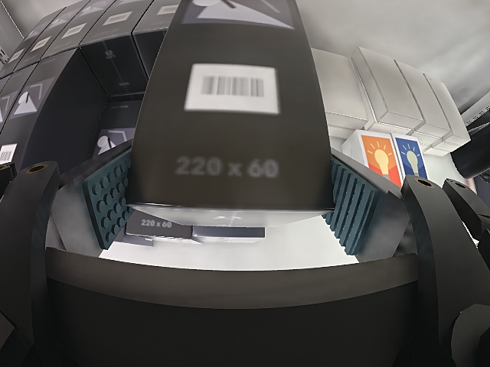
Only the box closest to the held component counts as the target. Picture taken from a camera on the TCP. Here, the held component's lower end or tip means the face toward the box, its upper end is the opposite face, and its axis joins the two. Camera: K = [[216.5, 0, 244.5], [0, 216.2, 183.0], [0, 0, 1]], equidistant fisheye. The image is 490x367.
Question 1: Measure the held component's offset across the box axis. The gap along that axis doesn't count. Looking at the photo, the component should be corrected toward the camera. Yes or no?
Yes

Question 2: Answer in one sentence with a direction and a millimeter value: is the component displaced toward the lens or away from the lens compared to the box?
It is displaced 5 mm away from the lens.

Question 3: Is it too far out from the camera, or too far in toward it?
Too far out from the camera, 5 mm.

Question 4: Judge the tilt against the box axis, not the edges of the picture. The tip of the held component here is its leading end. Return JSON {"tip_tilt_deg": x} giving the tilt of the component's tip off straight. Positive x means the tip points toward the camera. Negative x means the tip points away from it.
{"tip_tilt_deg": -4}

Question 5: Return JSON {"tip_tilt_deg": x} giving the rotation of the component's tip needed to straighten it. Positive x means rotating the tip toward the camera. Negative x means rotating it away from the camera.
{"tip_tilt_deg": 4}
